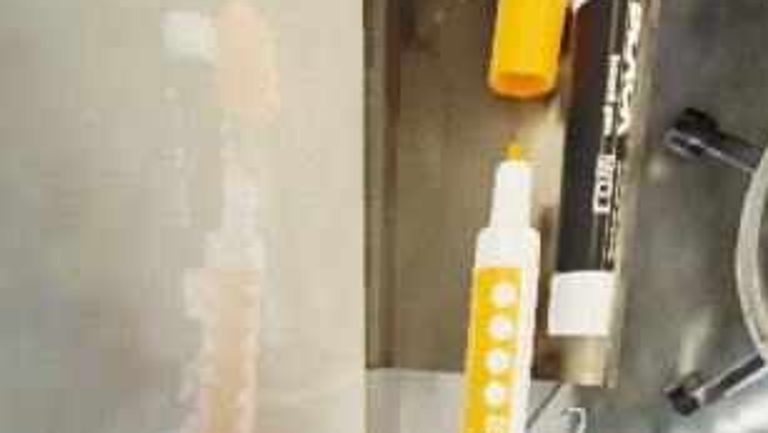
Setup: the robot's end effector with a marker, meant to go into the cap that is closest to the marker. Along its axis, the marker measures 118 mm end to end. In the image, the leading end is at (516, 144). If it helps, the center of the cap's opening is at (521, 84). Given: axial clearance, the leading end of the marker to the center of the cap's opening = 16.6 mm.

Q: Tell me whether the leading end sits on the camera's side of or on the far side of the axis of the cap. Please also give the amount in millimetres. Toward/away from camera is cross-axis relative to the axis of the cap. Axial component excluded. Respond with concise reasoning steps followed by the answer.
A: Leading end at (516, 144), cap at (521, 84)
Gap along the axis ≈ 16.6 mm
Pushed straight in, it lands at (525, 77)
Its miss has a component of 7.1 px towards the camera
Scale that way ≈ 1.49 px/mm
Offset = 7.1 / 1.49 = 4.8 mm
Final answer: 4.8 mm to the camera's side
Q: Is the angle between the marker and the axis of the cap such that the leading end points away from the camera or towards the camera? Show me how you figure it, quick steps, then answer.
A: If it were straight, the marker would be seen about 75° from end-on
It's seen about 62° from end-on
Its tail end leans 75 - 62 = 13° towards the camera, so its leading end points away from the camera
Final answer: Away
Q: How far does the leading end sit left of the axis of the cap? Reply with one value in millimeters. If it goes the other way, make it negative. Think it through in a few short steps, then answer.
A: Leading end at (516, 144), cap at (521, 84)
Gap along the axis ≈ 16.6 mm
Pushed straight in, it lands at (525, 77)
Its miss has a component of 3.9 px right
Scale that way ≈ 3.72 px/mm
Offset = 3.9 / 3.72 = 1.0 mm
Final answer: -1.0
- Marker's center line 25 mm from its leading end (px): (509, 235)
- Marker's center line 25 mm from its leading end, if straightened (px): (503, 240)
